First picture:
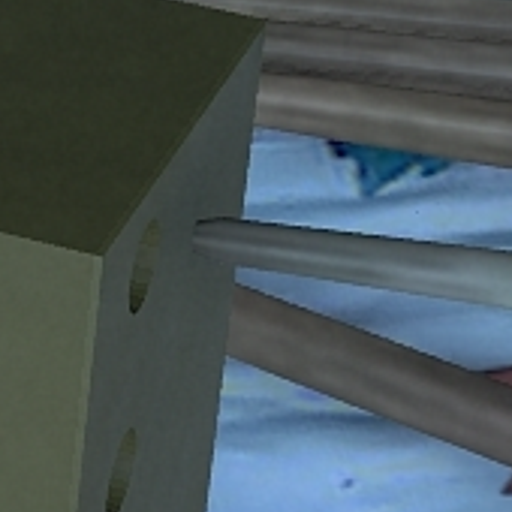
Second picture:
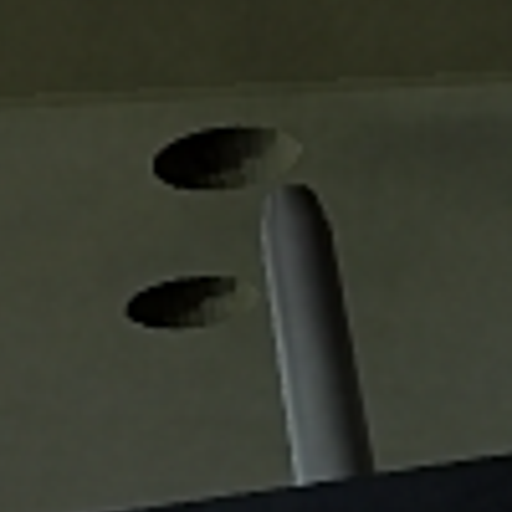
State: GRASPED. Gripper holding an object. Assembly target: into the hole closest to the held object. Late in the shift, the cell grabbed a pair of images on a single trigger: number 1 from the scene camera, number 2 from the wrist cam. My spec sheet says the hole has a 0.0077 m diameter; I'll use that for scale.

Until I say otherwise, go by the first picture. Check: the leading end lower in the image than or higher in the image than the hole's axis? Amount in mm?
3.2 mm higher
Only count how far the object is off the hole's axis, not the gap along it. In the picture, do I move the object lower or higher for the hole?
Move it lower in the picture.
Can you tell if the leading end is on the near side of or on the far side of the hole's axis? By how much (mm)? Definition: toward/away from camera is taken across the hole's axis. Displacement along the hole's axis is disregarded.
1.2 mm to the far side
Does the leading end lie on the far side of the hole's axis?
yes
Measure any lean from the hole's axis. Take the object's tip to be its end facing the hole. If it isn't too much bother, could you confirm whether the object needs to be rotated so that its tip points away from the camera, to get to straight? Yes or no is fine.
No
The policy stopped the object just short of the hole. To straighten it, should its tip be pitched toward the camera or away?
Its tip should be pitched toward the camera.
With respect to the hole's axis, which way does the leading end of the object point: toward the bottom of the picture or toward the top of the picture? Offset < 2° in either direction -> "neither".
down
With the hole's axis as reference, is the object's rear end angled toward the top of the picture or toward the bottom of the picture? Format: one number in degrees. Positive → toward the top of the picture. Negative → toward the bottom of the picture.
5
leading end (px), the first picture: [196, 236]
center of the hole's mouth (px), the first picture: [144, 266]
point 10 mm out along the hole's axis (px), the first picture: [268, 296]
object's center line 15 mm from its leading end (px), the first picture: [385, 262]
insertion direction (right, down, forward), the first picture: [-0.93, -0.20, 0.31]
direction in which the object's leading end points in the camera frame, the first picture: [-0.92, -0.10, 0.39]
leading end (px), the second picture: [290, 198]
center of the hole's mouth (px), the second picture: [226, 159]
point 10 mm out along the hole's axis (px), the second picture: [258, 345]
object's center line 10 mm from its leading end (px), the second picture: [319, 376]
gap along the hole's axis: 3.3 mm
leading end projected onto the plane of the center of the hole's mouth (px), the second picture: [280, 137]
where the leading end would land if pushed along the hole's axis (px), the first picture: [156, 227]
